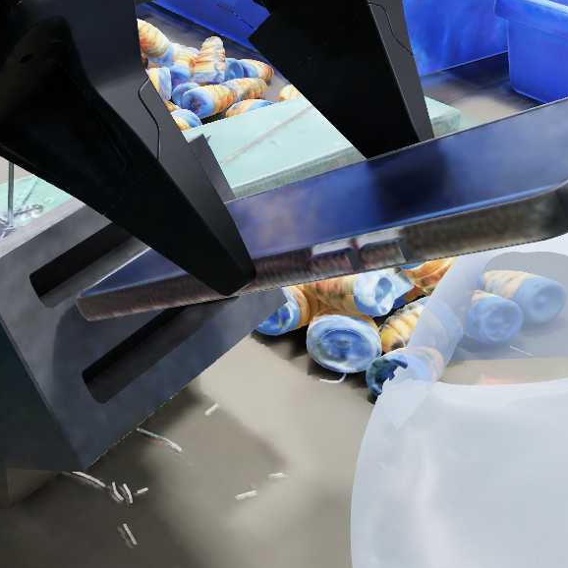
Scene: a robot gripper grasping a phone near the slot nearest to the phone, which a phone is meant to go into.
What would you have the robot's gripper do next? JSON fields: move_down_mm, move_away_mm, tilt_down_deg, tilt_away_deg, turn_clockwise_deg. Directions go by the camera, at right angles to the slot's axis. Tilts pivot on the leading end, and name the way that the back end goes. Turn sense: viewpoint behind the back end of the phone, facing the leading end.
{"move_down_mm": -9.4, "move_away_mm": -4.1, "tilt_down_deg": 0, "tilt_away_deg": 1, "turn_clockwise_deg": -1}
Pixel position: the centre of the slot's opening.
(119, 240)
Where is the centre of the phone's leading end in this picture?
(146, 262)
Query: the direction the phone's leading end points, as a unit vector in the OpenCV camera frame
[-0.52, 0.16, 0.84]
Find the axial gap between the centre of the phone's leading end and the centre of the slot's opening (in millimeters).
5.4
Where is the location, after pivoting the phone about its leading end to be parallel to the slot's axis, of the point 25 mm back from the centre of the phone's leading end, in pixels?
(196, 249)
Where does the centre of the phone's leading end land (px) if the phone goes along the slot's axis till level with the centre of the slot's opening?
(136, 265)
